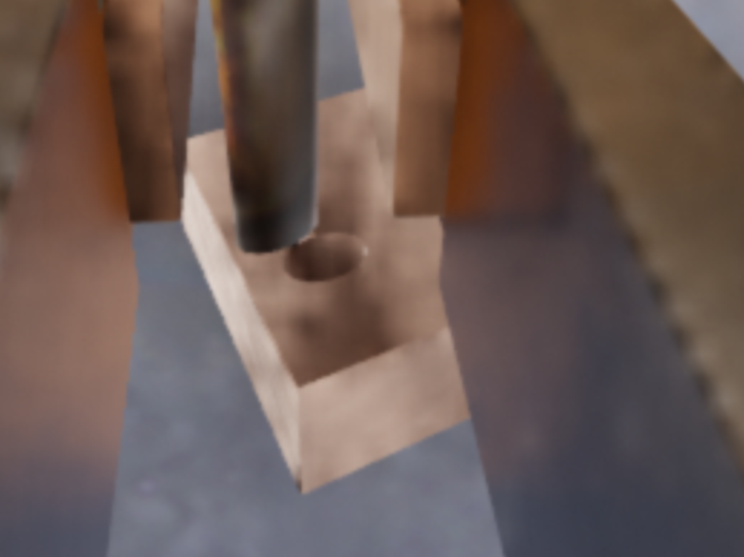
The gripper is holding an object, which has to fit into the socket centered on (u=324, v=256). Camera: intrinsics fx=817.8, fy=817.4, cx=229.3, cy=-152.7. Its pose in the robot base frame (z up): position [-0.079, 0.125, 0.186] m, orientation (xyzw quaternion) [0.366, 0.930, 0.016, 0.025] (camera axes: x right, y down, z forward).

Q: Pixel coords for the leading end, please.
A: x=277, y=238

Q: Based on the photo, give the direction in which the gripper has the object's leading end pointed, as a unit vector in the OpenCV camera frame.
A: [0.05, 0.92, 0.39]

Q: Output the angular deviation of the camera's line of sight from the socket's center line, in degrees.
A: 44

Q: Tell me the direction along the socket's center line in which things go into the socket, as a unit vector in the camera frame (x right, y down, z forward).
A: [0.05, 0.94, 0.32]

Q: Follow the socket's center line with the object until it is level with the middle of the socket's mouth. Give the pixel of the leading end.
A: x=281, y=349

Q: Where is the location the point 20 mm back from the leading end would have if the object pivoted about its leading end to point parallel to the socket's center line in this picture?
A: x=271, y=106

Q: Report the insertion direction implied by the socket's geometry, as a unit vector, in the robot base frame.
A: [0.62, 0.73, -0.28]

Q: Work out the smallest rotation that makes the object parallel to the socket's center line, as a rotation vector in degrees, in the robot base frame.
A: [3, -2, 0]

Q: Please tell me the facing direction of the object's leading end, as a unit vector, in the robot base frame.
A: [0.61, 0.71, -0.34]

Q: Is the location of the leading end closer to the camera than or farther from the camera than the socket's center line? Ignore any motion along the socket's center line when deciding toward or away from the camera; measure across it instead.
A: closer

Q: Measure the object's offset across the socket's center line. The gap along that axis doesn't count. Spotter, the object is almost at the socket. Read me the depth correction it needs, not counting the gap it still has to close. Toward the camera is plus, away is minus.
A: -15.7 mm

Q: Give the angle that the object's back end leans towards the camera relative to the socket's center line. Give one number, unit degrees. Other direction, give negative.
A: 4

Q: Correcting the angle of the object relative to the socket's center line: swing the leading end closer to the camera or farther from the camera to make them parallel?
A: closer

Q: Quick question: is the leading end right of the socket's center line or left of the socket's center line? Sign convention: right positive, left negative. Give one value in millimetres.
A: -6.5

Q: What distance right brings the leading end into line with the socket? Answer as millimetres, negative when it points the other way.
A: 6.5
